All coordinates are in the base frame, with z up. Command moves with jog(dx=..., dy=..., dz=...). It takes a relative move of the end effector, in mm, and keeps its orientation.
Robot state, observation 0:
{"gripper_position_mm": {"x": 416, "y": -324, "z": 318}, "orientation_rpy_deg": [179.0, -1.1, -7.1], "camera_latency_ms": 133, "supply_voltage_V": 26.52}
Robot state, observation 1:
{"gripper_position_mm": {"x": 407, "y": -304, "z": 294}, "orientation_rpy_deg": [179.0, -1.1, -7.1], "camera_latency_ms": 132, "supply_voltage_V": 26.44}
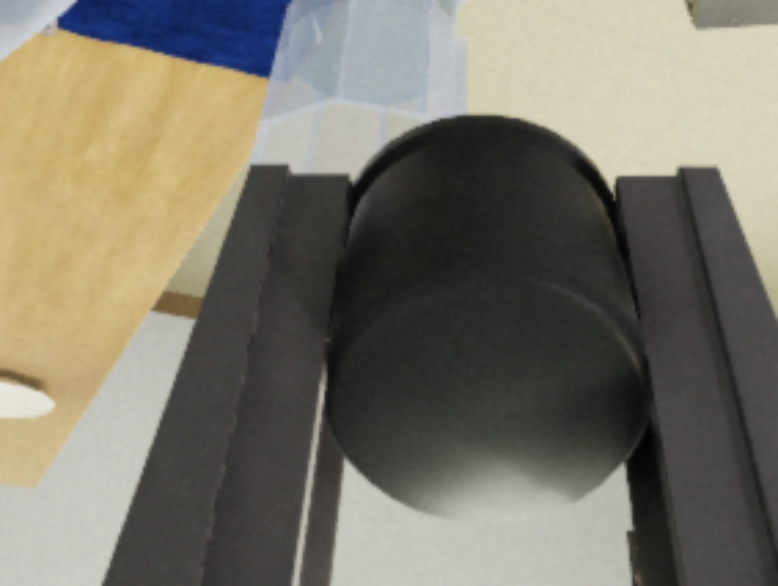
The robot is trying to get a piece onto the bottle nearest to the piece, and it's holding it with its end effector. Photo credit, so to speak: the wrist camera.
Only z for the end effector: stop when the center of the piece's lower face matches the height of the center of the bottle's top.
jog(dx=0, dy=0, dz=-10)

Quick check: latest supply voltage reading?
26.44 V

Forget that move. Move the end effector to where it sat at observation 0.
jog(dx=9, dy=-20, dz=24)
